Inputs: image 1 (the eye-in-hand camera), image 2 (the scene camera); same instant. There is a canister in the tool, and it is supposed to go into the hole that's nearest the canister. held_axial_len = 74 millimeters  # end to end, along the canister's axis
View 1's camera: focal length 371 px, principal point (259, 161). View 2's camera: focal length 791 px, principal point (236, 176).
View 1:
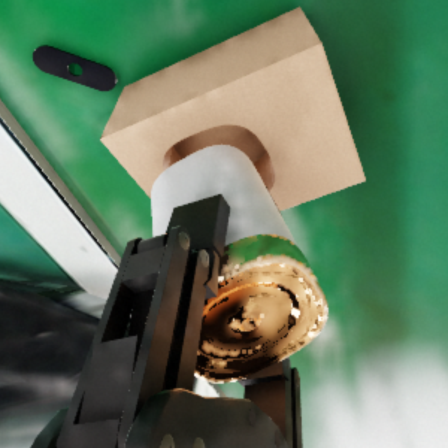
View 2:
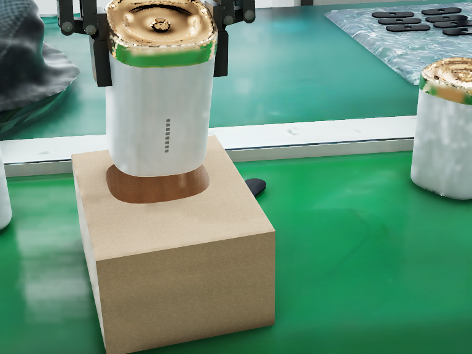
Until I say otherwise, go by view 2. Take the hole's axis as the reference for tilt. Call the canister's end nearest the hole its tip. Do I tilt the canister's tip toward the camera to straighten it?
Yes.

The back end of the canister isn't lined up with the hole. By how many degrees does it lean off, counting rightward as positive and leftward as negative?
+5°

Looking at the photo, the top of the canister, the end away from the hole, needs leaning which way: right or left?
left

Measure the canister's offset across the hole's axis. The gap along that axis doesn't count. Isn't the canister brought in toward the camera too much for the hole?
No

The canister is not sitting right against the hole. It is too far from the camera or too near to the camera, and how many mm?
Too far from the camera, by 4.8 mm.

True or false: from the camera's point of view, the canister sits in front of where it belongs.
False
